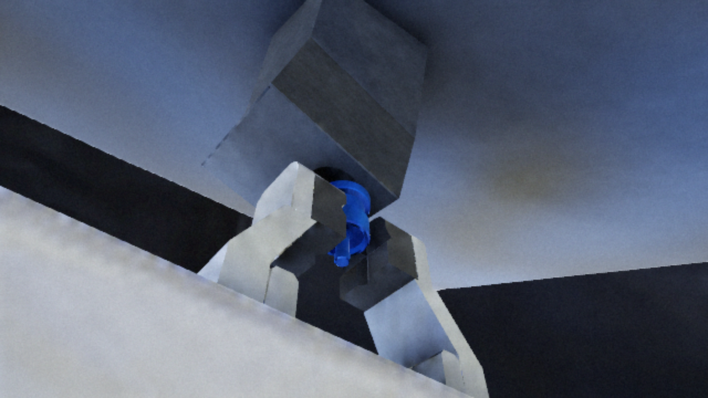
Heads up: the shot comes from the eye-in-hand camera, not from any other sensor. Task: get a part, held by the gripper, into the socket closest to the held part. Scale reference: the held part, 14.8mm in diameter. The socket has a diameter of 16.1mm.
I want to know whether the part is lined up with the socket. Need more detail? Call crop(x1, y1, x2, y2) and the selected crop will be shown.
crop(250, 130, 400, 280)
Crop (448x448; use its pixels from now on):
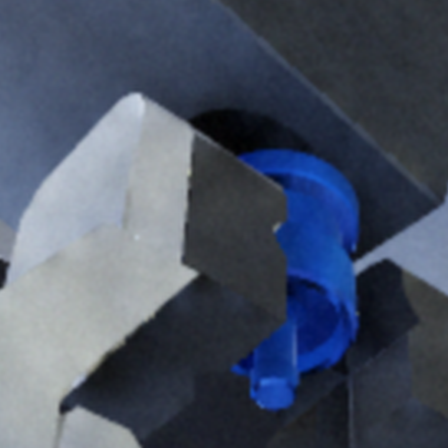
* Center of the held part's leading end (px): (278, 208)
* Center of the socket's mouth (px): (246, 179)
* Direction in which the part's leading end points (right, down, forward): [0.00, -0.66, 0.75]
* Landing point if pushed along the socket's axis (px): (287, 185)
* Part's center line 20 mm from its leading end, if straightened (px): (213, 366)

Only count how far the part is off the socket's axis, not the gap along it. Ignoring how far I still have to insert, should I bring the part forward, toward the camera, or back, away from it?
I should bring it back.

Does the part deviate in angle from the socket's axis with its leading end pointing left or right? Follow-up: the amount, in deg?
Left, 14°

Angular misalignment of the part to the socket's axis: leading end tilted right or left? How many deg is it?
Left, 14°
